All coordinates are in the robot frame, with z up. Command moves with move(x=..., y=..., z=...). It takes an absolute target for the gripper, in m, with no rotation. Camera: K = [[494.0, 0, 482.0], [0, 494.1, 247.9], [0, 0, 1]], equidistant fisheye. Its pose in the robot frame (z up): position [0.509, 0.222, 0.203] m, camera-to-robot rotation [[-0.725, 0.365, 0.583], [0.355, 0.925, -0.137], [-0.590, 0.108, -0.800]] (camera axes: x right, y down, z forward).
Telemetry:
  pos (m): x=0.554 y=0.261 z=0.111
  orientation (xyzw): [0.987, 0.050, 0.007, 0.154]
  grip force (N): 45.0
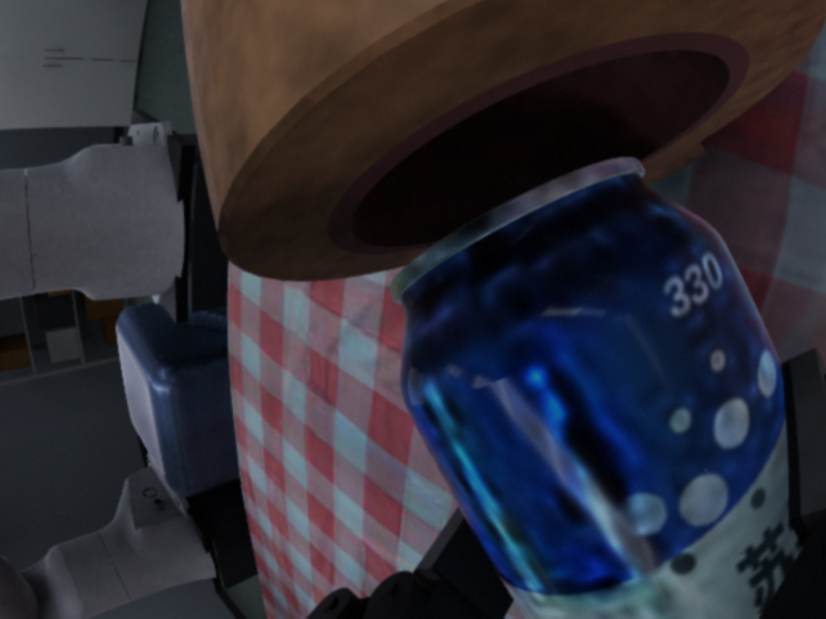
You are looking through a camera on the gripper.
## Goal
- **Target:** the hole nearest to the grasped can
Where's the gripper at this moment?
x=0.554 y=0.261 z=0.111

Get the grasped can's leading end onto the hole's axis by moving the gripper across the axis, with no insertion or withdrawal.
move(x=0.540, y=0.261, z=0.117)
